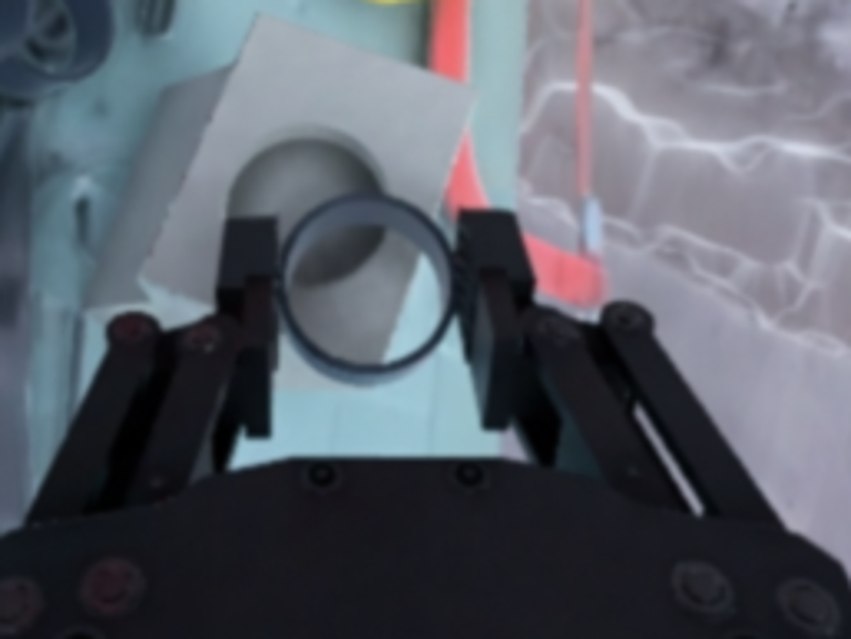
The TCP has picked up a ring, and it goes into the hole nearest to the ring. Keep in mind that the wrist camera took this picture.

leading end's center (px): (364, 298)
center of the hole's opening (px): (306, 202)
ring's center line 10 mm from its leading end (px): (366, 286)
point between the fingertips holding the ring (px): (366, 241)
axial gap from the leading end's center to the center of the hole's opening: 12.1 mm
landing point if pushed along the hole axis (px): (360, 311)
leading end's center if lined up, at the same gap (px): (306, 183)
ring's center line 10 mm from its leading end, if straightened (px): (366, 286)

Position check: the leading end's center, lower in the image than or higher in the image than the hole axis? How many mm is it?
lower, 20.6 mm

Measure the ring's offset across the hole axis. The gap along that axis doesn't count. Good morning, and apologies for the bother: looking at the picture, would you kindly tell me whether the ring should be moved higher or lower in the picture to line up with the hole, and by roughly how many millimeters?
Higher, by 20.6 mm
